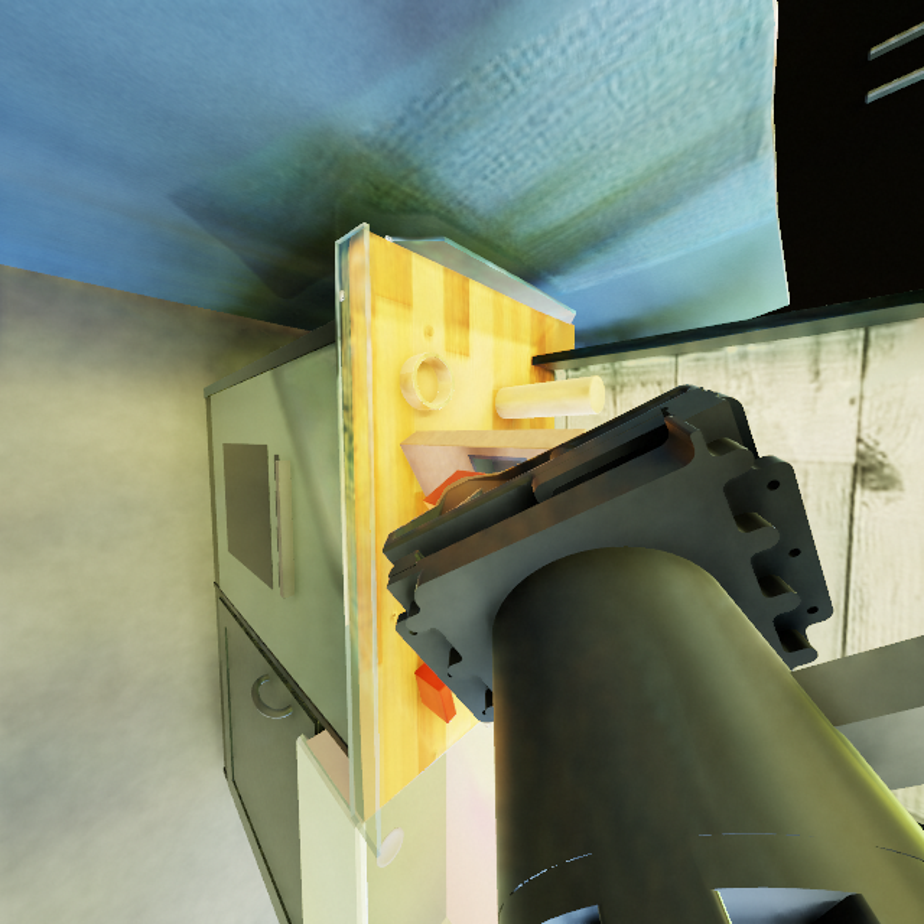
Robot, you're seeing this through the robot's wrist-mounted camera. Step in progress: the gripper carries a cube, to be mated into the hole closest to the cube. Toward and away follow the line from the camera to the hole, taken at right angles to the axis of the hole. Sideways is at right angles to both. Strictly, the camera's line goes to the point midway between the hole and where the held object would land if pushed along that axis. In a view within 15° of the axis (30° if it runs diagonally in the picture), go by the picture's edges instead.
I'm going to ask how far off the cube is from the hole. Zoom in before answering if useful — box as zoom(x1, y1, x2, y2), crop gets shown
zoom(420, 410, 570, 560)
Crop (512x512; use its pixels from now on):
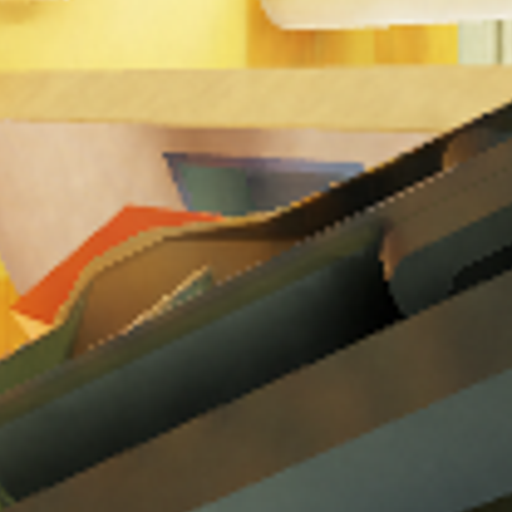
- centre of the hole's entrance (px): (291, 253)
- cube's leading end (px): (218, 275)
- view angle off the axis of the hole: 52.1°
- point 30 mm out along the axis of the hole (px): (186, 368)
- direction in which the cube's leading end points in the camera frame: [0.71, -0.61, 0.34]
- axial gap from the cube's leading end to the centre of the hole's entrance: 11 mm
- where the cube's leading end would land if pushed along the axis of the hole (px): (256, 235)
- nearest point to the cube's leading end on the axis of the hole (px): (253, 294)
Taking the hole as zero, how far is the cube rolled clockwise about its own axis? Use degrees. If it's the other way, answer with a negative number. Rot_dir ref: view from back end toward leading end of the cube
-11.2
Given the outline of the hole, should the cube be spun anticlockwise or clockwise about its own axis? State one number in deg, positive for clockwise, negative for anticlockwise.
11.2
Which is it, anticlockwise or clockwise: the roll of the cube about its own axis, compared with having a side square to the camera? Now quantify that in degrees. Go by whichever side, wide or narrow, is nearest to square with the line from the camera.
clockwise, 25.9°
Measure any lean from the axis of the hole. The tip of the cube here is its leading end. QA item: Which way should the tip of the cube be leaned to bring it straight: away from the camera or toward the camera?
The tip should be leaned 15.1° away from the camera.
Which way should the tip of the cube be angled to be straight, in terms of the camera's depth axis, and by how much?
Away from the camera, 15.1°
